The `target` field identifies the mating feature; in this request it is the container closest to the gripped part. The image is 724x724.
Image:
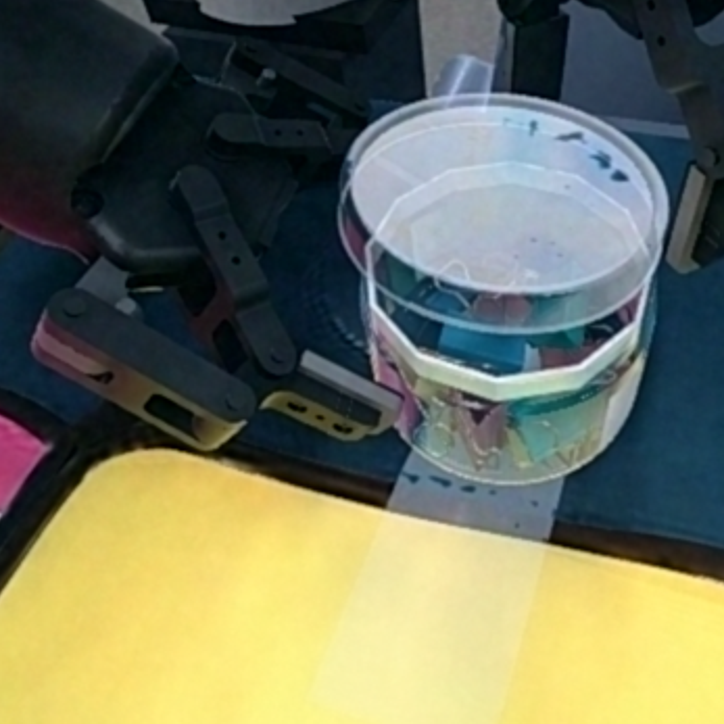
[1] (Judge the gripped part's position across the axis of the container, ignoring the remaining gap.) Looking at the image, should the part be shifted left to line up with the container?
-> No
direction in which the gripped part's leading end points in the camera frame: [-0.05, 0.77, 0.63]
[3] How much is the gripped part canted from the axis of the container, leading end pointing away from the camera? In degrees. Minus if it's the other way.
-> -6
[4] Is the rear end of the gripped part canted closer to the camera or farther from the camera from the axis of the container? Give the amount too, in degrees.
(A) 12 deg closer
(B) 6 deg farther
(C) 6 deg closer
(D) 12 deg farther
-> B
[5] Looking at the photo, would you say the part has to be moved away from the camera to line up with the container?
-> No
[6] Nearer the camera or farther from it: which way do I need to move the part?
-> Nearer the camera.
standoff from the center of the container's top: 14.9 mm
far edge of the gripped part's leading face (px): (499, 123)
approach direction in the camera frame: [0.05, 0.71, 0.70]
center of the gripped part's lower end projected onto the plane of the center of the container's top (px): (498, 240)
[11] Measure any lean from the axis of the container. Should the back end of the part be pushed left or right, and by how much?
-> Left, 5°
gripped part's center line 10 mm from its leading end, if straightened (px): (498, 187)
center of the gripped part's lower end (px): (498, 209)
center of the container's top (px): (507, 255)
